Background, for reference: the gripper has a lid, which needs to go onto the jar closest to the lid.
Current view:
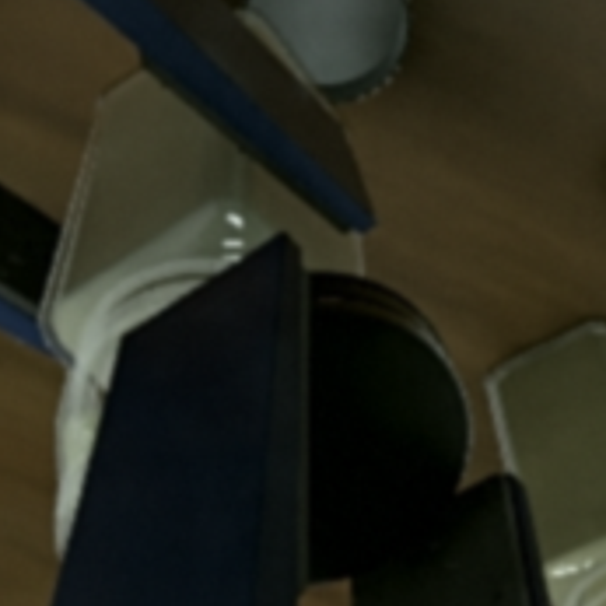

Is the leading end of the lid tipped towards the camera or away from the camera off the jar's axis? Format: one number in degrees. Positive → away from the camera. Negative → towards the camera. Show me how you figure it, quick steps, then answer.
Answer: Leading end at [304, 407]
10 mm back along its center line: [319, 448]
If it were straight, that would be at [305, 455]
The difference has a component of 6.2 px towards the camera
At about 6.24 px/mm, that's 6.2 / 6.24 = 1.0 mm
Its tail end leans asin(1.0 / 10) = 6° that way, so its leading end points away from the camera
Answer: 6
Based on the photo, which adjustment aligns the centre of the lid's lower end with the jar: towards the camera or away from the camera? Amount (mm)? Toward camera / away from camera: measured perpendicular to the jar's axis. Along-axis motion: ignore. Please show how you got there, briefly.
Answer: Leading end at [304, 407], jar at [201, 424]
Gap along the axis ≈ 5.0 mm
Pushed straight on, it lands at [304, 385]
Its miss has a component of 40.6 px towards the camera
Scale that way ≈ 5.86 px/mm
Offset = 40.6 / 5.86 = 6.9 mm
Answer: 6.9 mm away
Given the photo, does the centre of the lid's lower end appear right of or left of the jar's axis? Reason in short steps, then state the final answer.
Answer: Leading end at [304, 407], jar at [201, 424]
Gap along the axis ≈ 5.0 mm
Pushed straight on, it lands at [304, 385]
Its miss has a component of 101.7 px right
Scale that way ≈ 7.18 px/mm
Offset = 101.7 / 7.18 = 14.2 mm
Answer: Right
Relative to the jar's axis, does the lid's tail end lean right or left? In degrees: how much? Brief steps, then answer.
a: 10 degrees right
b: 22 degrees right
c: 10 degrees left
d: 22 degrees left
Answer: Leading end at [304, 407]
10 mm back along its center line: [319, 448]
If it were straight, that would be at [305, 455]
The difference has a component of 13.0 px right
At about 7.77 px/mm, that's 13.0 / 7.77 = 1.7 mm
Its tail end leans asin(1.7 / 10) = 10° that way, so its leading end points left
Answer: a
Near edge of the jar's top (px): [202, 315]
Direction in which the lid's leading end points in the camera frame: [-0.21, -0.34, 0.92]
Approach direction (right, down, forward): [-0.03, -0.43, 0.90]
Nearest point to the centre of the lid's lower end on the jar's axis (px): [199, 446]
